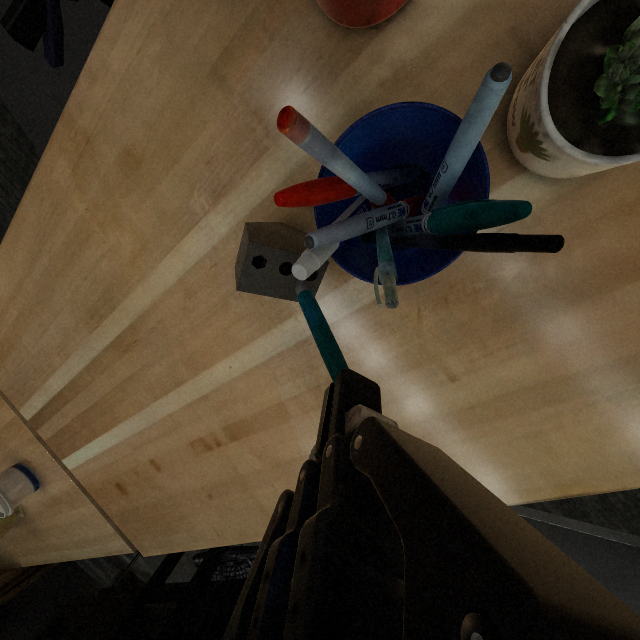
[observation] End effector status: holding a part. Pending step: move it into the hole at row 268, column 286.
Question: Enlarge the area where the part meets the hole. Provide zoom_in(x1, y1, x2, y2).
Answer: zoom_in(250, 220, 350, 320)
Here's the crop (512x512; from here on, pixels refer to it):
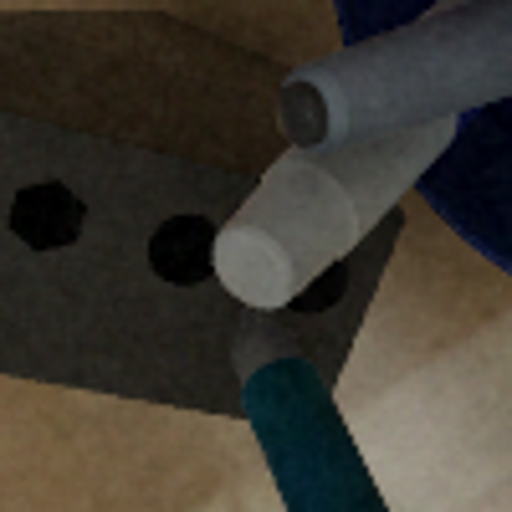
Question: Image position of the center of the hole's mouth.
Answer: (186, 250)
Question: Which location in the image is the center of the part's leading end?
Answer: (245, 309)
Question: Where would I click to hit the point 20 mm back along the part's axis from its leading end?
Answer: (294, 416)
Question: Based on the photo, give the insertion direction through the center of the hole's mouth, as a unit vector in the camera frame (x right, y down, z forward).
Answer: [-0.28, -0.59, 0.76]
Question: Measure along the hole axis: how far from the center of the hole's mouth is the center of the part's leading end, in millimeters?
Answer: 10.5 mm
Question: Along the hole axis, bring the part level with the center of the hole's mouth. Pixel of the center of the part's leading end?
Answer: (229, 273)
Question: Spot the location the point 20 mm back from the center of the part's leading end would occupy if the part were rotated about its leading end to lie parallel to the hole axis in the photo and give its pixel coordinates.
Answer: (281, 389)
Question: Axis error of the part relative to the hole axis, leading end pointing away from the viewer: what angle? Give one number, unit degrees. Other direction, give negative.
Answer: -14
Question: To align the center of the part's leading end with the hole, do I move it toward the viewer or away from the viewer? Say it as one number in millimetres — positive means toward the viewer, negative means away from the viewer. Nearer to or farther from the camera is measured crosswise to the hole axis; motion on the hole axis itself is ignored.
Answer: 5.7
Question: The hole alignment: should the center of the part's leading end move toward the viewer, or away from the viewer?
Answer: Toward
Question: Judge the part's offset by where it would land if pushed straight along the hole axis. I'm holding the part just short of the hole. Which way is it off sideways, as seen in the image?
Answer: Right.
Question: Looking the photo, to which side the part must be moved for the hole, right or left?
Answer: Left
